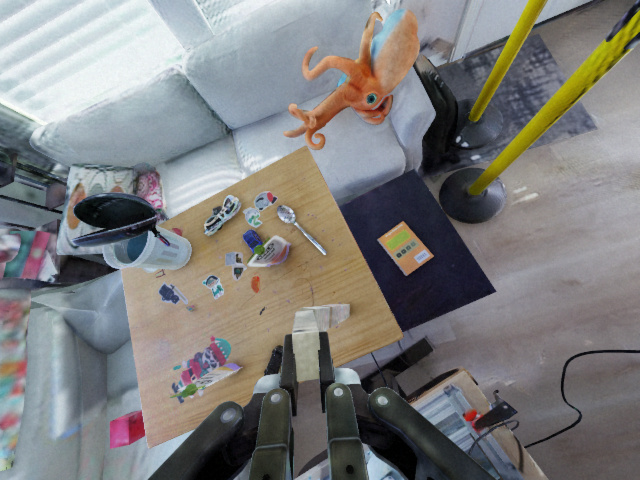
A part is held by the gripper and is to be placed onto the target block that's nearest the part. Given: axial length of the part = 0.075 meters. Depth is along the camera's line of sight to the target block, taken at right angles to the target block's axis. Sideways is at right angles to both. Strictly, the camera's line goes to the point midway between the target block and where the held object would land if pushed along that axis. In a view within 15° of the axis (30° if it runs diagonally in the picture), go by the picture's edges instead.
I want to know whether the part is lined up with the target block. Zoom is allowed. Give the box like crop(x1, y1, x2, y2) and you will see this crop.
crop(210, 290, 330, 410)
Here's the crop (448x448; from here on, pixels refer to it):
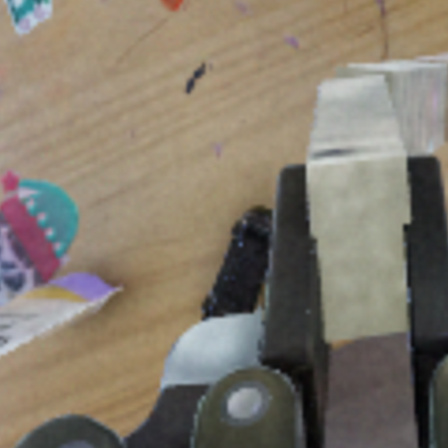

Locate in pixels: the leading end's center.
[356, 133]

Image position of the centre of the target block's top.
[360, 122]

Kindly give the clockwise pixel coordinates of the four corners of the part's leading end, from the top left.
[319, 80], [383, 74], [393, 185], [327, 193]

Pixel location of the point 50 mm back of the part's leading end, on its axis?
[361, 200]

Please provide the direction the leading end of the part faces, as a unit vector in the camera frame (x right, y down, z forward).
[-0.08, 0.12, 0.99]

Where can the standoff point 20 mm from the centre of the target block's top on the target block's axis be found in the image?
[335, 130]

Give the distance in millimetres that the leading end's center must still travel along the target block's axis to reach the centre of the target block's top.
Hard to tell from this far: roughly 0 to 21 mm. A closer look would help.

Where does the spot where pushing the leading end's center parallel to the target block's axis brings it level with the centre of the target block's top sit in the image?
[364, 129]

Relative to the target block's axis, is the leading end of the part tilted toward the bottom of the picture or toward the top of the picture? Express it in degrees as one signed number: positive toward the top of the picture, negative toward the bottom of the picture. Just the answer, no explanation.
12.3

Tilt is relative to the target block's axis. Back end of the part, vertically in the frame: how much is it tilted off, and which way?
12.3°, down

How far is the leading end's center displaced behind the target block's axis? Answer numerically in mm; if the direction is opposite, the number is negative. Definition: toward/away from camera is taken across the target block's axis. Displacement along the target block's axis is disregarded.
-0.5

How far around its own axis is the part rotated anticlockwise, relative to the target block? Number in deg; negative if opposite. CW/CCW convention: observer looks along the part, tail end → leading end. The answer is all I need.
8.3

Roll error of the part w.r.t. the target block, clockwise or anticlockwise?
Anticlockwise

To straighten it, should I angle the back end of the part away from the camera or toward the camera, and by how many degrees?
Away from the camera, 14.1 degrees
